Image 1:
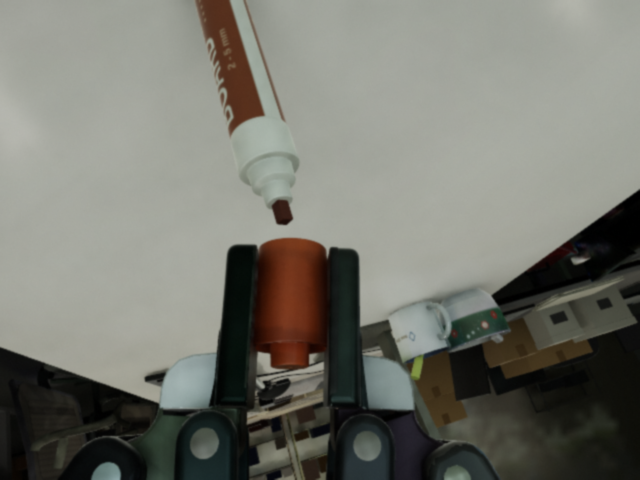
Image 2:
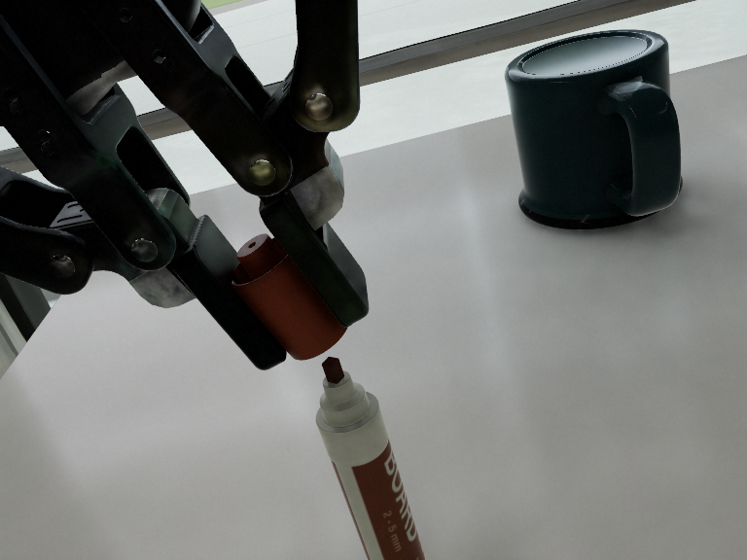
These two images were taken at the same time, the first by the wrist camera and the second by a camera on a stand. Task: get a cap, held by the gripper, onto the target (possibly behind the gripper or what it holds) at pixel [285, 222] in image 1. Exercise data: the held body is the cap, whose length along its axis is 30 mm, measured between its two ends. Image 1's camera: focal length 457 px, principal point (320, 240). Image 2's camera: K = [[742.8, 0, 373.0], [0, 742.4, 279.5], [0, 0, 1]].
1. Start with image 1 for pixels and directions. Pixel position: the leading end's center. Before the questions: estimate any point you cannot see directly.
(292, 250)

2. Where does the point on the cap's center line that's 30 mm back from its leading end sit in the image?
(289, 366)

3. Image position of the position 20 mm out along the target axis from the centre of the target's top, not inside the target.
(305, 290)

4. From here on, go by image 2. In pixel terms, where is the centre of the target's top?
(329, 360)

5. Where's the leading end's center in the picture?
(320, 335)

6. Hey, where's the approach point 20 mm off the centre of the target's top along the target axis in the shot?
(308, 296)

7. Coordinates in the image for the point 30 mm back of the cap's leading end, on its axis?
(252, 245)

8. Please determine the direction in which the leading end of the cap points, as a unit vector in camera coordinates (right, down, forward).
[0.51, 0.74, 0.44]

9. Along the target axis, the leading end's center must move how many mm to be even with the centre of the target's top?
8.5 mm

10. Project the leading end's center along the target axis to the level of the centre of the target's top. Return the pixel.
(329, 361)

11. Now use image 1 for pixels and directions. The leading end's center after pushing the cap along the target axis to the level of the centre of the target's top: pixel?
(284, 222)

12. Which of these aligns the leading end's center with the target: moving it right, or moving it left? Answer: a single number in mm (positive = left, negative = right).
-0.2

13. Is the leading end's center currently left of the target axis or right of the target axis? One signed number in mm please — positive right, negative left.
-0.2

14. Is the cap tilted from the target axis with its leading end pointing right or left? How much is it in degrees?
right, 16°

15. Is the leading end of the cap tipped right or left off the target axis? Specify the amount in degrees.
right, 16°

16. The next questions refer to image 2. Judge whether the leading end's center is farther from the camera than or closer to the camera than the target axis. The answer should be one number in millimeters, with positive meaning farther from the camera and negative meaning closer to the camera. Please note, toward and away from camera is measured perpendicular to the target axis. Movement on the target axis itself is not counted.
-0.3
